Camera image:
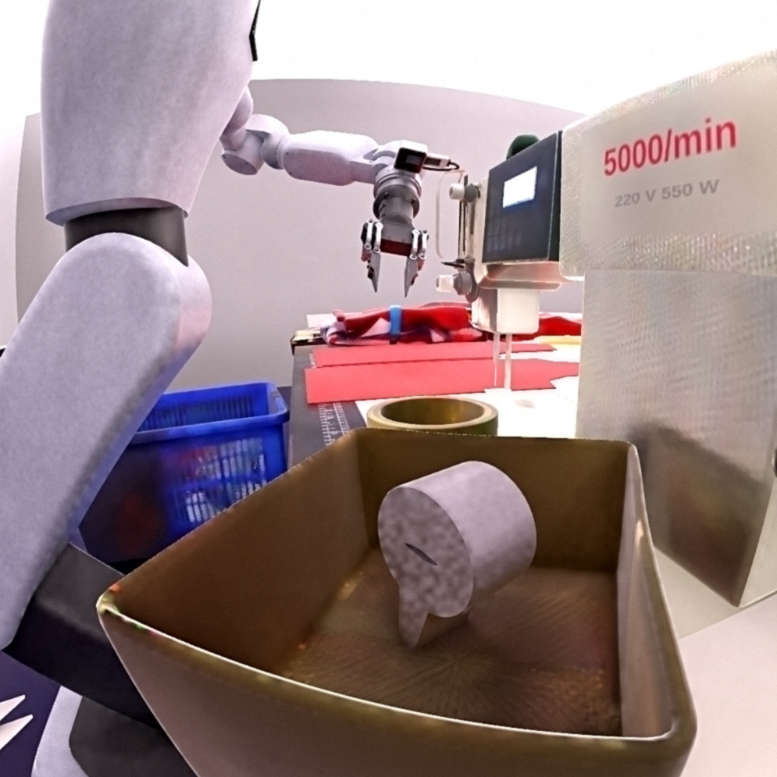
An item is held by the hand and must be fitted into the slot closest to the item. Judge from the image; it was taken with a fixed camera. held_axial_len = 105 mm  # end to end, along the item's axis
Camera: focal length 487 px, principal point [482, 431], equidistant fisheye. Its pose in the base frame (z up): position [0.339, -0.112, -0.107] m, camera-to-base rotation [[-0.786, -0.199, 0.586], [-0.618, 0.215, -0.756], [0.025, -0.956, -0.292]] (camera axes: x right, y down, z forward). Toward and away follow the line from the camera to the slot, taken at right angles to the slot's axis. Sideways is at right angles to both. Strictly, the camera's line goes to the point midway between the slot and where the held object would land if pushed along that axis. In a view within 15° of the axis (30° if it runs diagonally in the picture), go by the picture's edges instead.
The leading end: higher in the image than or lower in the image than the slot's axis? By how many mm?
Higher, 2 mm
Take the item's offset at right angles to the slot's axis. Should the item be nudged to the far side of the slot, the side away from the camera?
No
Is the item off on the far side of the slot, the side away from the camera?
Yes
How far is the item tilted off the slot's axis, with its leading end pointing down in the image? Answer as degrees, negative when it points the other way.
-10
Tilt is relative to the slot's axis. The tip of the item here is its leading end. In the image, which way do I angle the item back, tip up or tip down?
Tip down
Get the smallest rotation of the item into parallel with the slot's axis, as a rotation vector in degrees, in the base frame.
[8, 0, -7]
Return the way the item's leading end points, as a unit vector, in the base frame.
[0.06, -0.99, 0.13]
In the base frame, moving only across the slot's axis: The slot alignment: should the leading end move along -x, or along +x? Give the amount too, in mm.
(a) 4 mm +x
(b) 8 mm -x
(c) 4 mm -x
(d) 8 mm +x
c
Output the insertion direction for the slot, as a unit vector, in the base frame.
[-0.05, -1.00, 0.00]
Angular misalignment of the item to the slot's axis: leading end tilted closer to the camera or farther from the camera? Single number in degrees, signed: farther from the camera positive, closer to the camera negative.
1
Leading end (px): [28, 706]
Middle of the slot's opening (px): [420, 554]
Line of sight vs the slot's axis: 56 degrees
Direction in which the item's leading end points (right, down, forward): [0.56, -0.35, 0.75]
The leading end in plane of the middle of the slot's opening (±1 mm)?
No
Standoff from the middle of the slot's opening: 109 mm
